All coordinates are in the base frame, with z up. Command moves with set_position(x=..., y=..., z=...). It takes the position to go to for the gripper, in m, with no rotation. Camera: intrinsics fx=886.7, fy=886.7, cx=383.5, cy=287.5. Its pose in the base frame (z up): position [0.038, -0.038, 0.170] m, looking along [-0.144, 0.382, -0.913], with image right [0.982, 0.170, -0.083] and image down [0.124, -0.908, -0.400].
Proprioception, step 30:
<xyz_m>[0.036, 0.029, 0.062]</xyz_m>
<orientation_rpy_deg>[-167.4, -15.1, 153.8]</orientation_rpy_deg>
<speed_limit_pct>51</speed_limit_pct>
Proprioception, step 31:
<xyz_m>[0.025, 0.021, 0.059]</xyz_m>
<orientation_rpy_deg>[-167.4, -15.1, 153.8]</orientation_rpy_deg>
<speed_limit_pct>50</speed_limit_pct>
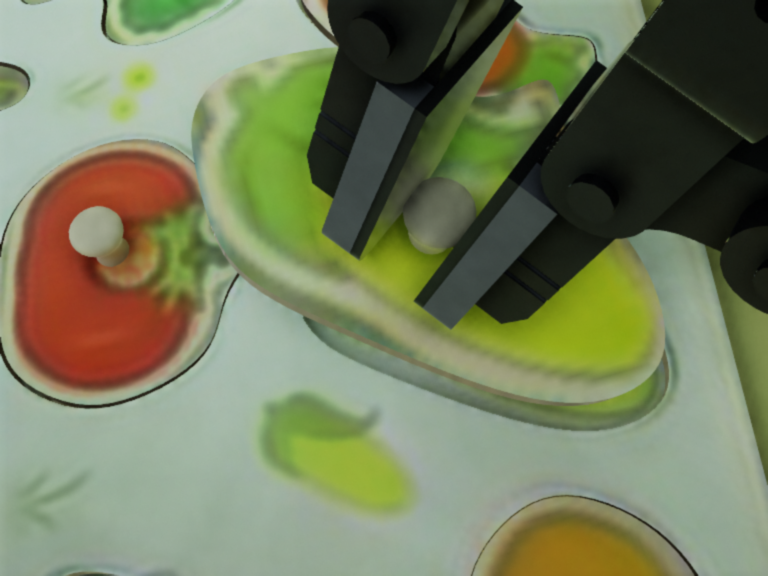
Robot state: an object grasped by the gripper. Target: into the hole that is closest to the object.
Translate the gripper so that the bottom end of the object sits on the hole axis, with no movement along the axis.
set_position(x=0.031, y=0.026, z=0.059)
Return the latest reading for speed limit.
50%
